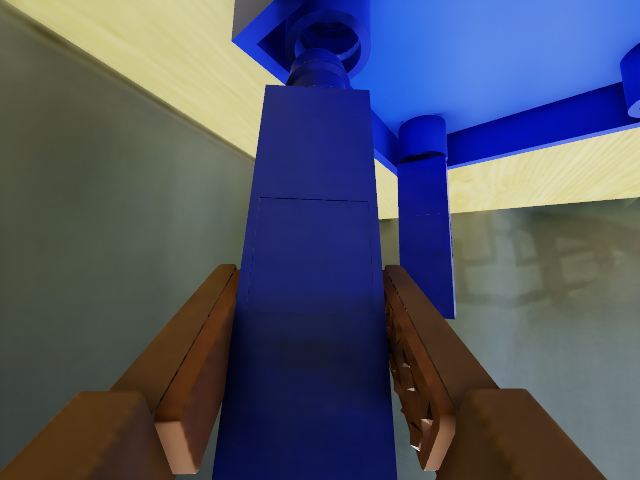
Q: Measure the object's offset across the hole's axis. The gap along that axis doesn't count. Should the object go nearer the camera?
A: Yes
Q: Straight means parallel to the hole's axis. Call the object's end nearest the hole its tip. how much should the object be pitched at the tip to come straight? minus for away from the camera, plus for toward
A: +13°
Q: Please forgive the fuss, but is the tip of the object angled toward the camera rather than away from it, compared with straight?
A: No
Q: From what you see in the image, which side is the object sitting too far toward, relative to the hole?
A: The left
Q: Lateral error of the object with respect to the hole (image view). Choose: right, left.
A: Left
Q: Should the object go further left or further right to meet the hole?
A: right
